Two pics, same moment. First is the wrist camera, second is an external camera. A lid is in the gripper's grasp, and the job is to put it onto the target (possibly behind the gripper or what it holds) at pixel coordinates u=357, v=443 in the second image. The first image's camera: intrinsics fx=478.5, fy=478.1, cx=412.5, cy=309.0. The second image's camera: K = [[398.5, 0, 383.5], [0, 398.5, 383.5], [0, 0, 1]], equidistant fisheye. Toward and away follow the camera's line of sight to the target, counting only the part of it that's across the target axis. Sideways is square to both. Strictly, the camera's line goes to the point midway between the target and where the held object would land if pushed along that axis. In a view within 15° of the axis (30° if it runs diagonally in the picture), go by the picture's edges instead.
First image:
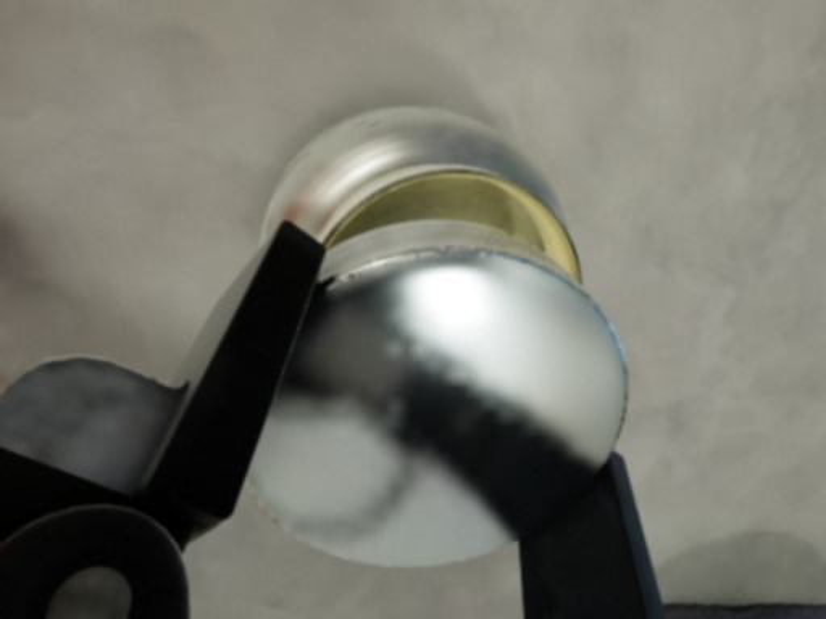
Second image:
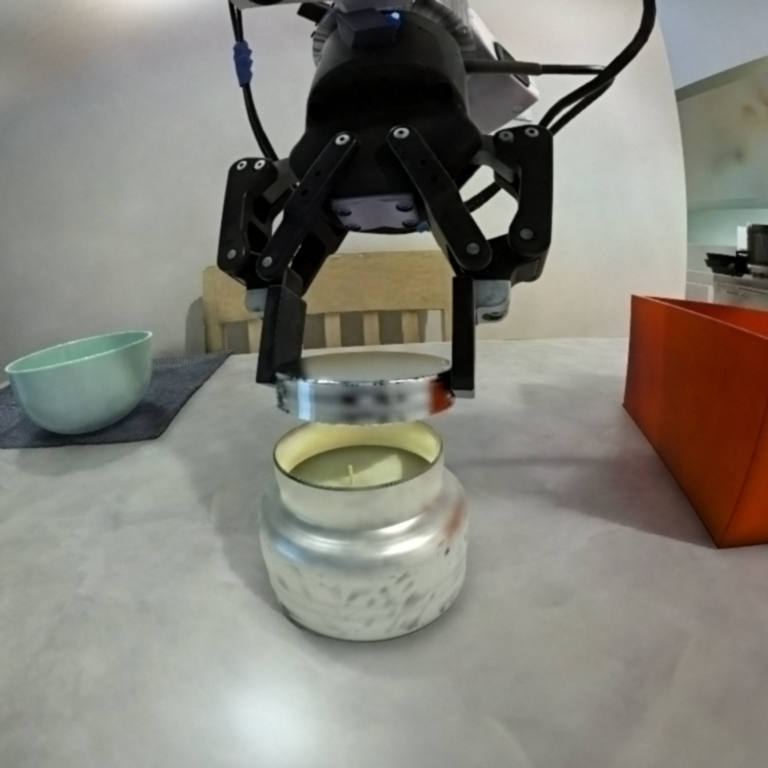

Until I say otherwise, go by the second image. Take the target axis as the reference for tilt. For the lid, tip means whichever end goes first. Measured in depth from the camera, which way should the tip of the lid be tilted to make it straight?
Away from the camera

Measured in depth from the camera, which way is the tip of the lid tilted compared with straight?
Toward the camera

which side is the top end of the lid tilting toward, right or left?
right

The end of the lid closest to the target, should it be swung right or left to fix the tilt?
It should be swung right.

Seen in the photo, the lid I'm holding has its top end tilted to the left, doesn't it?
No

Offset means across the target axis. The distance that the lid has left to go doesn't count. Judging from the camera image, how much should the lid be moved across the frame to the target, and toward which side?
4 mm toward the left

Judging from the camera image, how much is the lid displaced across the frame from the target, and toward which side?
4 mm toward the right

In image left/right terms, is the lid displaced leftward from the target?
No

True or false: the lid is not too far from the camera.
False
